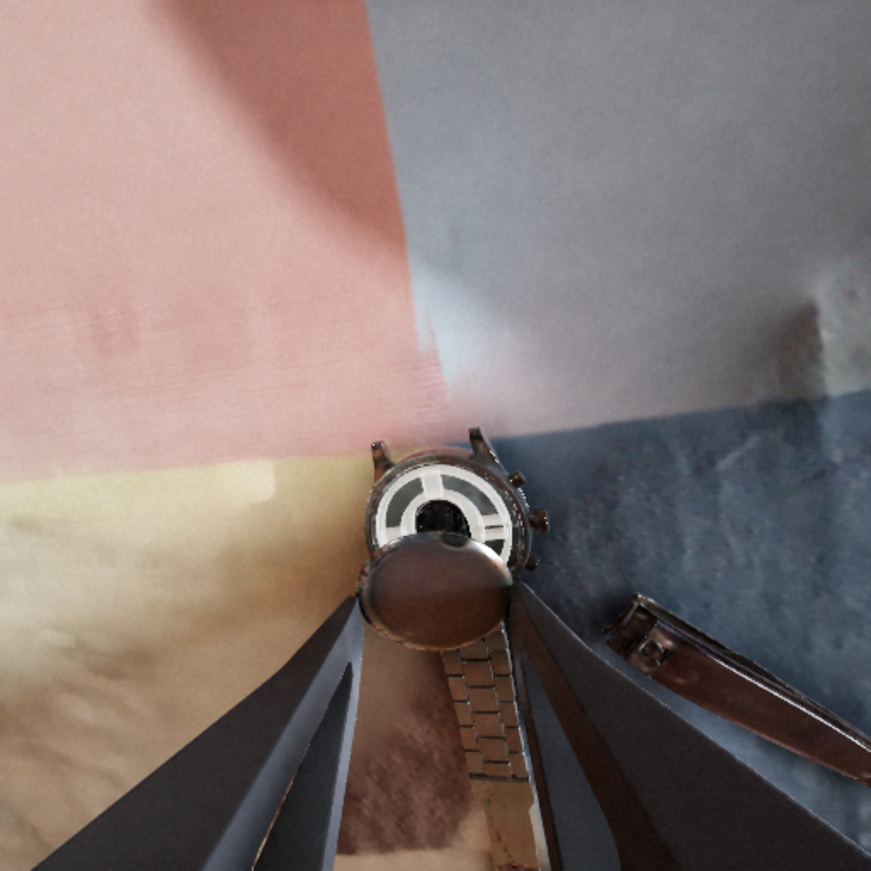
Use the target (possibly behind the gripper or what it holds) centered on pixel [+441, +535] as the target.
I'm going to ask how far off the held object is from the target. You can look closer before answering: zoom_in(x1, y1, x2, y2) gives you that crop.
zoom_in(250, 410, 560, 720)
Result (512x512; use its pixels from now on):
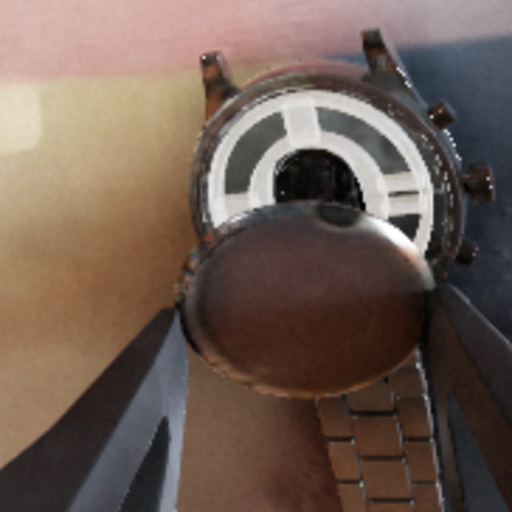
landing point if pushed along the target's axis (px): (313, 278)
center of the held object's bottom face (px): (305, 301)
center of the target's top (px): (315, 206)
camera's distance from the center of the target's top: 11.4 cm
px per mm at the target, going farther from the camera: 5.8
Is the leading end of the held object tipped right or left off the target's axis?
left
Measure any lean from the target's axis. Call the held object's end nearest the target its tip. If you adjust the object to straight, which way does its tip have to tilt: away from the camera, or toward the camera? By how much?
Away from the camera, 7.8 degrees
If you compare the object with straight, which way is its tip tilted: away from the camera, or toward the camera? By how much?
Toward the camera, 7.8 degrees
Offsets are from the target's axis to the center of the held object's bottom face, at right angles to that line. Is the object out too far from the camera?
Yes
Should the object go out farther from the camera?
No
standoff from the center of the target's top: 6.4 mm
